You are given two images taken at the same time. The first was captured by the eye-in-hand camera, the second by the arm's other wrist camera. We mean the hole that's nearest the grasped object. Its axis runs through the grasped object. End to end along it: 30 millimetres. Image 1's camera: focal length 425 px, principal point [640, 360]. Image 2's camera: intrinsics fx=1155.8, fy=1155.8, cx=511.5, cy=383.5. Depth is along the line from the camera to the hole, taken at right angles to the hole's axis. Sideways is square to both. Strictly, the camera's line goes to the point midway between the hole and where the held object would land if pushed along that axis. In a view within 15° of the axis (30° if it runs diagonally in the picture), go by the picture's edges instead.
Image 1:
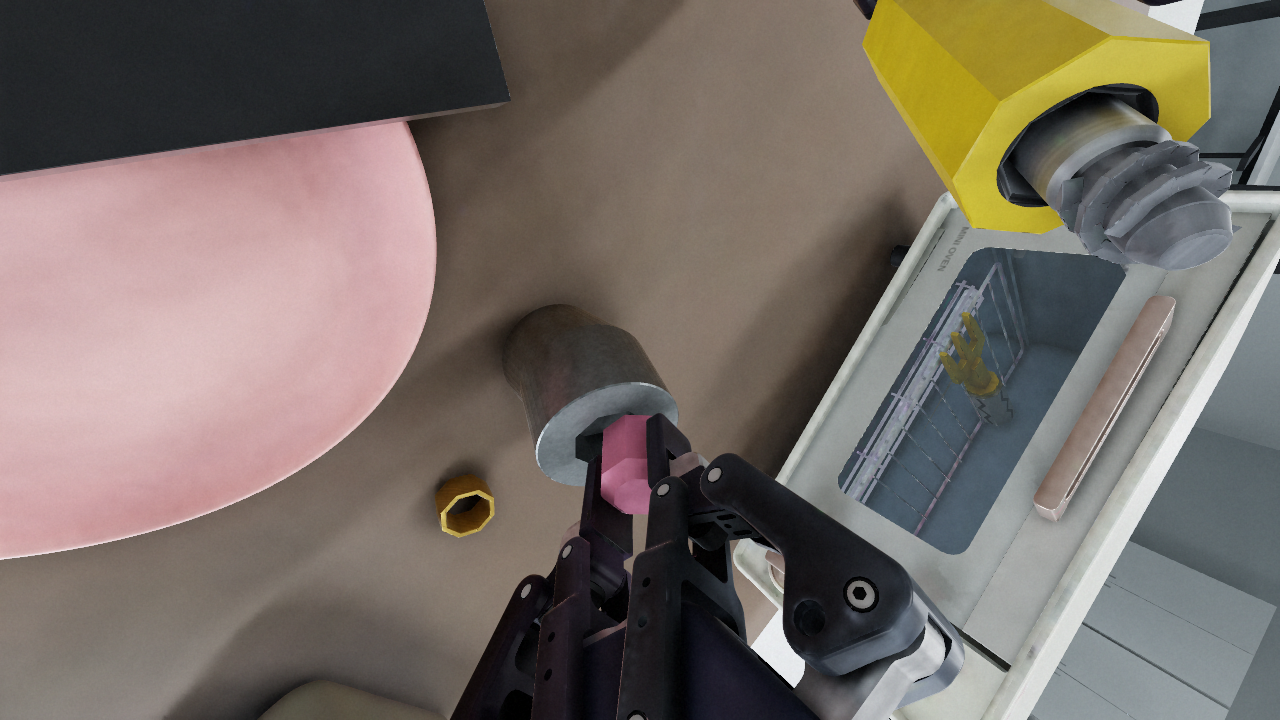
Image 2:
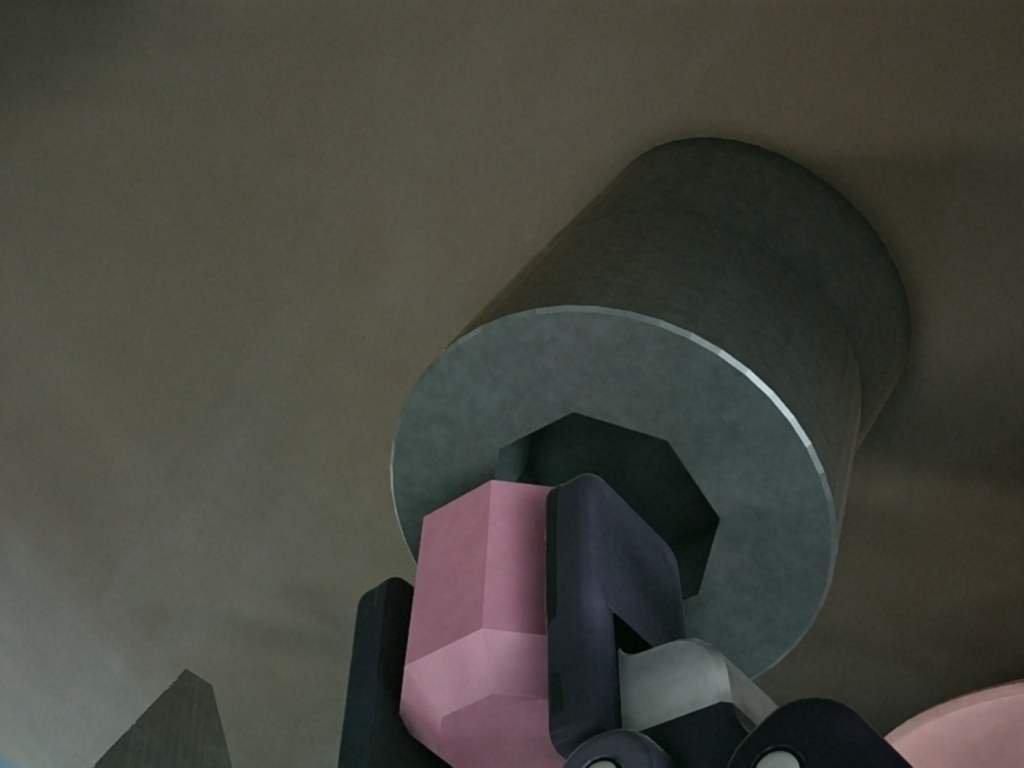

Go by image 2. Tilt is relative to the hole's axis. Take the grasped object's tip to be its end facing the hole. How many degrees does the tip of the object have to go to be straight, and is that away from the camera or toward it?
4°, away from the camera
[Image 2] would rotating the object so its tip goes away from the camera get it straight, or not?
yes
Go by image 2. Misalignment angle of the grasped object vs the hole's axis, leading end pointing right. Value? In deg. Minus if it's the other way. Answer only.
-21
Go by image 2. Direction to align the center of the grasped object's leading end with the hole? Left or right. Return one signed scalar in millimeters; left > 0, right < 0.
-7.0
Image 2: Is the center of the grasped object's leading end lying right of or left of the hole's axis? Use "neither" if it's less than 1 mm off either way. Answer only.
left
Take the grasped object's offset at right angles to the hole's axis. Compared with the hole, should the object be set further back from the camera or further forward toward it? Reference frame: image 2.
Further forward
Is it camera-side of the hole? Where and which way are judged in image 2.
No.
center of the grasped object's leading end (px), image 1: [636, 441]
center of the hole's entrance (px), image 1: [611, 439]
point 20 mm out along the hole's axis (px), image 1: [626, 477]
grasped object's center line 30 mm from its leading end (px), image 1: [639, 497]
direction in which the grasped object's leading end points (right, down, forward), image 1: [-0.05, -0.51, 0.86]
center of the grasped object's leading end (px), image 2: [521, 556]
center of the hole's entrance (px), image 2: [598, 521]
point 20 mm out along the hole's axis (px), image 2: [555, 605]
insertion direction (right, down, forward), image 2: [0.33, -0.42, 0.84]
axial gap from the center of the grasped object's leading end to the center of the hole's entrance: 7.3 mm
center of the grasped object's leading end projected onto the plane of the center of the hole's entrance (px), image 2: [537, 528]
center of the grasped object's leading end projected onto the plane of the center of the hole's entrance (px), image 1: [630, 428]
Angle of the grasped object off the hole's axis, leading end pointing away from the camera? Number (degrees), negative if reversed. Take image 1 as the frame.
15
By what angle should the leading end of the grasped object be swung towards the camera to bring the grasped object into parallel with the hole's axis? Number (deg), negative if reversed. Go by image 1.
15
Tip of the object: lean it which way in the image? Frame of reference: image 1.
Left
